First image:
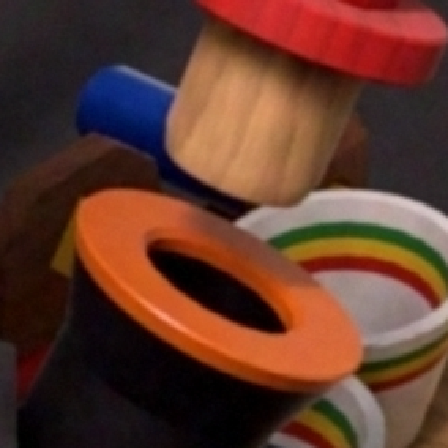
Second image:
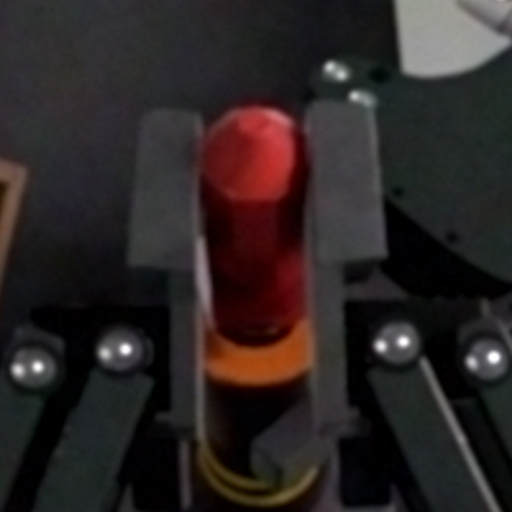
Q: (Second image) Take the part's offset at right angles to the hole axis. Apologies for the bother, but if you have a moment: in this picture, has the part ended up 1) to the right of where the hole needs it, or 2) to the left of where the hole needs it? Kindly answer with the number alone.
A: 1

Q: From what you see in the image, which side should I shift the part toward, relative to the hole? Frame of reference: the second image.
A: The left

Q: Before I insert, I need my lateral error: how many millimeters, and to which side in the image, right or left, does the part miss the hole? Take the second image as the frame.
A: 0.7 mm, right

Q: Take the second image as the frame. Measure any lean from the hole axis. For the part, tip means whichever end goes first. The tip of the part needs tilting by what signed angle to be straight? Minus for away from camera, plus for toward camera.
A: +7°

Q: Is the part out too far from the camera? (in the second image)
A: No
